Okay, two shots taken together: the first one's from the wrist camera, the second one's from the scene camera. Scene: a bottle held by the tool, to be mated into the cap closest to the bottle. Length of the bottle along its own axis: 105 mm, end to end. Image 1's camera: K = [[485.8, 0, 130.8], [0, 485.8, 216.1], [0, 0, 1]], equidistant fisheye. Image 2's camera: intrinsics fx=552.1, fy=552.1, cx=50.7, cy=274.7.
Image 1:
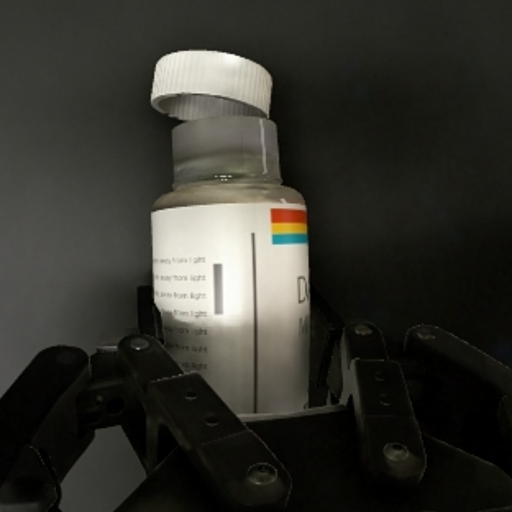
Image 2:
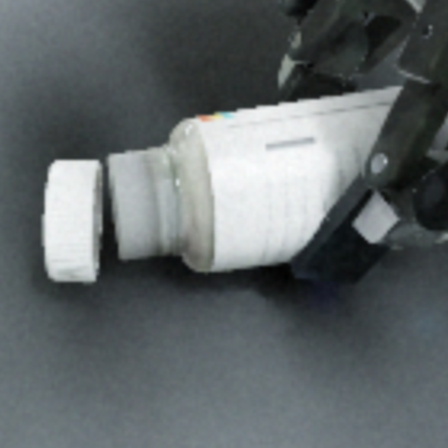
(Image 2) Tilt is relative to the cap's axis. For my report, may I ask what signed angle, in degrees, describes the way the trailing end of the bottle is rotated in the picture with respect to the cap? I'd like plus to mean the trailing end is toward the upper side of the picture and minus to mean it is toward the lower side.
+9°
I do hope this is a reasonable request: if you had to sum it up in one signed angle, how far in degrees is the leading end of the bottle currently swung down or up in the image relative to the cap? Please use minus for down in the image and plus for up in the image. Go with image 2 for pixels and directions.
-9°
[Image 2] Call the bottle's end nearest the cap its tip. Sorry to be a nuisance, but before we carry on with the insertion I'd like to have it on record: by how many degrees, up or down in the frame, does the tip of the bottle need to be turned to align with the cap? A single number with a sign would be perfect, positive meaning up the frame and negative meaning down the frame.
+9°
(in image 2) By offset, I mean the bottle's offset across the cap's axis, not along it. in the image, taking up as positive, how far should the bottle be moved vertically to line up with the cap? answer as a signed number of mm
-4.6 mm
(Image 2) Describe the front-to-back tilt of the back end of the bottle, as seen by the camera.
Leaning away from the camera
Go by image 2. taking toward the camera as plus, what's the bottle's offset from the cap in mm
-3.3 mm
